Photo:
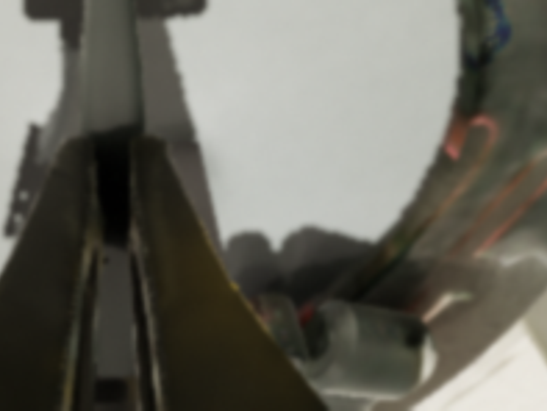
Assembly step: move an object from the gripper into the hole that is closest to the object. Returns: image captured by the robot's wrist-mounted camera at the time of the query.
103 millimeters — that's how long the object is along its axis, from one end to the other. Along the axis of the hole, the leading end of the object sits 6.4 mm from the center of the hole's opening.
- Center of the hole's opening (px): [94, 391]
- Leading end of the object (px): [116, 373]
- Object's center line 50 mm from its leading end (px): [111, 164]
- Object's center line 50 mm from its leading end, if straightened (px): [117, 166]
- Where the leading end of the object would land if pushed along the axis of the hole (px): [116, 392]
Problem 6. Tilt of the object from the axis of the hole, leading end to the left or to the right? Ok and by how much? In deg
Right, 1 degree
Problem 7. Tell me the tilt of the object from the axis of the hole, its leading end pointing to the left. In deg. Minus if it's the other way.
-1
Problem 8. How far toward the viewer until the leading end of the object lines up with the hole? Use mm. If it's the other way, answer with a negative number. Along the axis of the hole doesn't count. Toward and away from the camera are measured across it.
0
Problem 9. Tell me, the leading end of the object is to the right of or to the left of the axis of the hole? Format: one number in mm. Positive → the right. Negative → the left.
4
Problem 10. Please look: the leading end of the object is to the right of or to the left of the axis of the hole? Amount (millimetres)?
Right, 4 mm
